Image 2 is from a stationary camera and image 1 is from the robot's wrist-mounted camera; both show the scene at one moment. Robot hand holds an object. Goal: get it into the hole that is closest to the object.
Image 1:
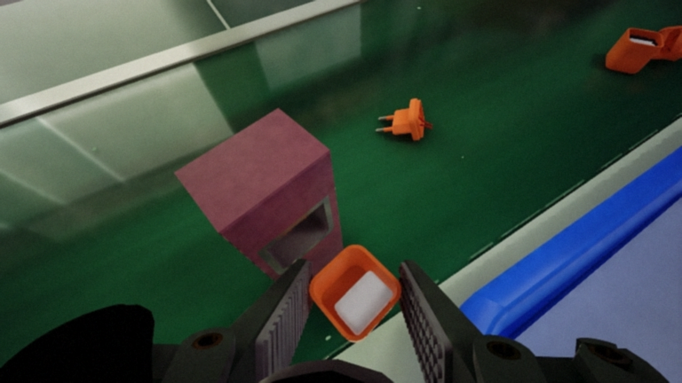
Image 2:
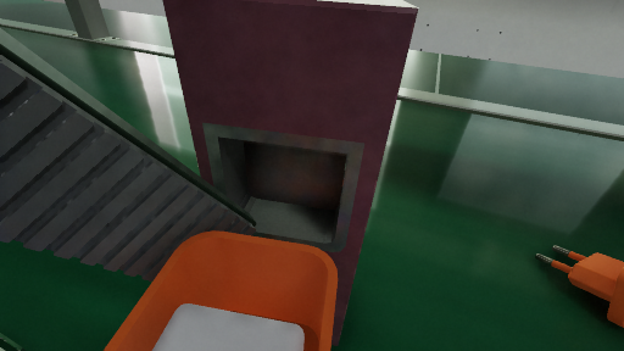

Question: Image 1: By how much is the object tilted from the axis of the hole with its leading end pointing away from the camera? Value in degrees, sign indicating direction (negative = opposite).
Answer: 0
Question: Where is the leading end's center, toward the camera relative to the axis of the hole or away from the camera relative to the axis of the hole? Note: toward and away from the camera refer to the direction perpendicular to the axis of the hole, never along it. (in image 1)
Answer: away
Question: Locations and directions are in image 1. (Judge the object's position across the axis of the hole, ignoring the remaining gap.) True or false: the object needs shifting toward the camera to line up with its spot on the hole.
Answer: True
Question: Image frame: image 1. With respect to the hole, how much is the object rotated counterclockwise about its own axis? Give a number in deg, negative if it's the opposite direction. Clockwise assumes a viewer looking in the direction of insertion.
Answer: 1
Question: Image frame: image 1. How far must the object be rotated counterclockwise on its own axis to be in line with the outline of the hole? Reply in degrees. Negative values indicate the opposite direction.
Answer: -1
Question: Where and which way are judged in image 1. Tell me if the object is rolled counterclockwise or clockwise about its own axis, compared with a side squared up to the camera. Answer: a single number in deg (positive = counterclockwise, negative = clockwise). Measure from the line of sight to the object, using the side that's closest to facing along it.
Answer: -6
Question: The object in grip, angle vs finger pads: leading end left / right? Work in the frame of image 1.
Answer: left
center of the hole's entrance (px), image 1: [302, 238]
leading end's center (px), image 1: [333, 270]
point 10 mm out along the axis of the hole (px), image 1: [314, 252]
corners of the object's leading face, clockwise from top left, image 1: [307, 283], [351, 242], [352, 261], [317, 295]
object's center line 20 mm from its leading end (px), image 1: [360, 300]
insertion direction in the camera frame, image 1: [-0.68, -0.60, 0.41]
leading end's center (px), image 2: [267, 281]
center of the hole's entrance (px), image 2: [281, 196]
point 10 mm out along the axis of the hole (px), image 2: [271, 220]
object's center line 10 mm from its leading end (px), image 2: [254, 321]
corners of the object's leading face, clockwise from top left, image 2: [203, 228], [327, 248], [318, 324], [224, 306]
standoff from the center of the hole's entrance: 20.4 mm
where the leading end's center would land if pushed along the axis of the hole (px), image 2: [287, 224]
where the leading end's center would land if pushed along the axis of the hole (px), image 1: [308, 243]
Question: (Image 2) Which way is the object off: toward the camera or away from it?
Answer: Away from the camera, 10.0 mm.
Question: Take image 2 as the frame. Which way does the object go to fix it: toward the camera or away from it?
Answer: Toward the camera, 10.0 mm.
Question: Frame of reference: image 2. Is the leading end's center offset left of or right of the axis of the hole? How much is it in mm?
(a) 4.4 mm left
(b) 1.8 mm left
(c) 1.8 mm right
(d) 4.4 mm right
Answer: d
